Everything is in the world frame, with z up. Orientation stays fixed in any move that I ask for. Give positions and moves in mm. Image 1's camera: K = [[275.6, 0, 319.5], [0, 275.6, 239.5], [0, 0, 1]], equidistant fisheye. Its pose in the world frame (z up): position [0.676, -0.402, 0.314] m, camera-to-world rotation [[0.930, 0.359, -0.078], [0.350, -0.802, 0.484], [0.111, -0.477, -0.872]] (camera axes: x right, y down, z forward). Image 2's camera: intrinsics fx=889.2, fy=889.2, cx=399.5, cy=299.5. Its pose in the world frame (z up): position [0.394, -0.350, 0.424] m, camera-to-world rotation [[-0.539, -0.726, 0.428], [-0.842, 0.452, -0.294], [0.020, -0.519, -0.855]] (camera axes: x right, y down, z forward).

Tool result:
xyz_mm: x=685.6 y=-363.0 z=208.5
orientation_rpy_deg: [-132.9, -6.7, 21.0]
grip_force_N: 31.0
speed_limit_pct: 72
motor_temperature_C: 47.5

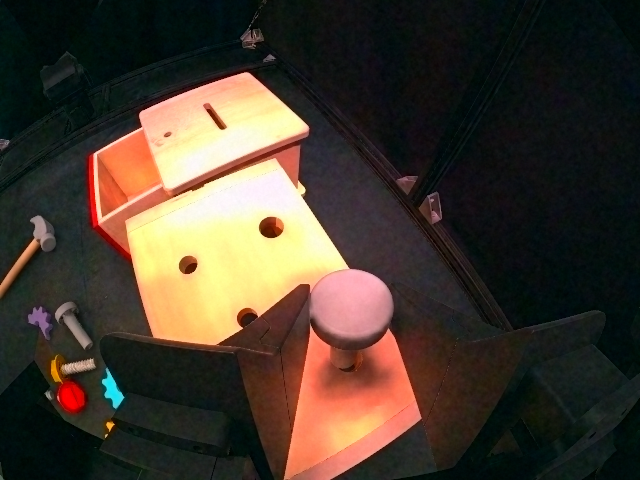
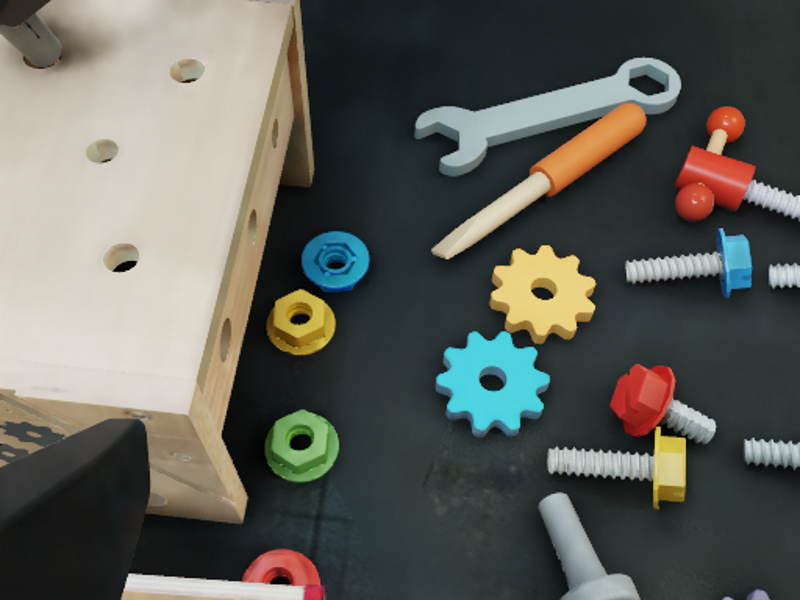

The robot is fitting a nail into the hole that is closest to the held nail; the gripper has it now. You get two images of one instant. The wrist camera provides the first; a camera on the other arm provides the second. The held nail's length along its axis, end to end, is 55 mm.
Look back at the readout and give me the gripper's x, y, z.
x=685.6 y=-363.0 z=208.5
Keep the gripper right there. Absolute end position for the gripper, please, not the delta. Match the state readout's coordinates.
x=685.6 y=-363.0 z=208.5
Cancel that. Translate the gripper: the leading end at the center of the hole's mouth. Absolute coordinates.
x=689.8 y=-362.0 z=204.0
